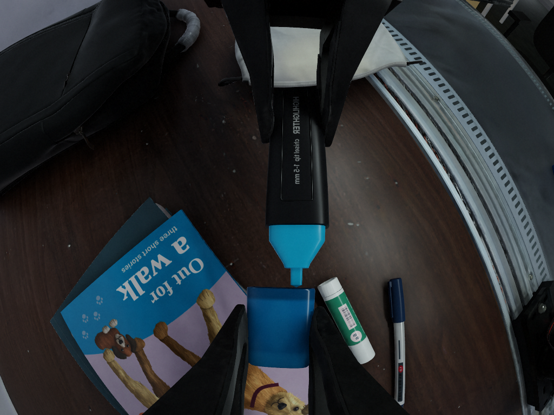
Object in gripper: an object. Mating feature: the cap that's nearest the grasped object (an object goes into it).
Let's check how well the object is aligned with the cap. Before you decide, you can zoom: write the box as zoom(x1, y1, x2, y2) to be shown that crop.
zoom(230, 200, 400, 370)
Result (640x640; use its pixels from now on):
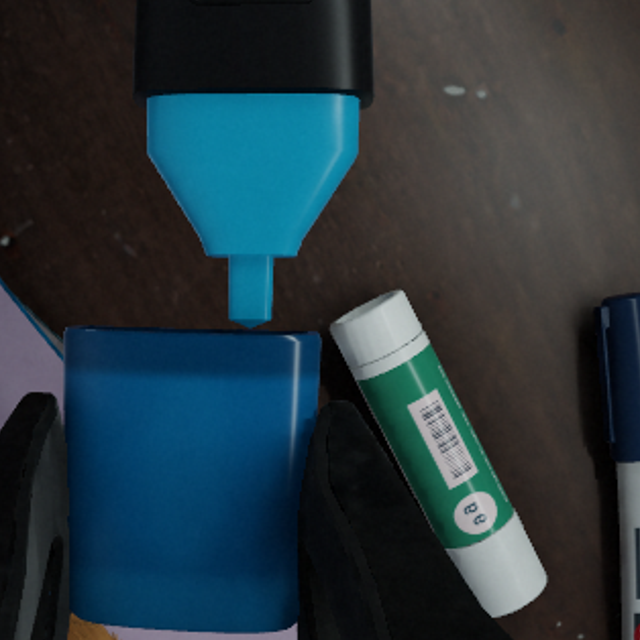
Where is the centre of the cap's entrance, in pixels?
(193, 331)
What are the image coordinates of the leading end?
(250, 328)
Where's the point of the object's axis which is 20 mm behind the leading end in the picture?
(252, 149)
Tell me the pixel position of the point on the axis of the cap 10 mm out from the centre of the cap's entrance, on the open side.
(195, 239)
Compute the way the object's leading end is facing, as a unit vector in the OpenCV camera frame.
[-0.03, 0.96, -0.28]
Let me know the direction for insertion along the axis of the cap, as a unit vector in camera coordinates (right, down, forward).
[-0.03, 0.96, -0.27]
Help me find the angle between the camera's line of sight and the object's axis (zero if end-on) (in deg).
89
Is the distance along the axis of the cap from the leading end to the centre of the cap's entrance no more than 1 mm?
yes
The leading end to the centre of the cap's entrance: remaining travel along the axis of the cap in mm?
0.3 mm
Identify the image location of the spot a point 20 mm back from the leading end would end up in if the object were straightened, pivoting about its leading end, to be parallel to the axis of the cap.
(253, 149)
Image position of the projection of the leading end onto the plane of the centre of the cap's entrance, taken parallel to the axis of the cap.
(249, 331)
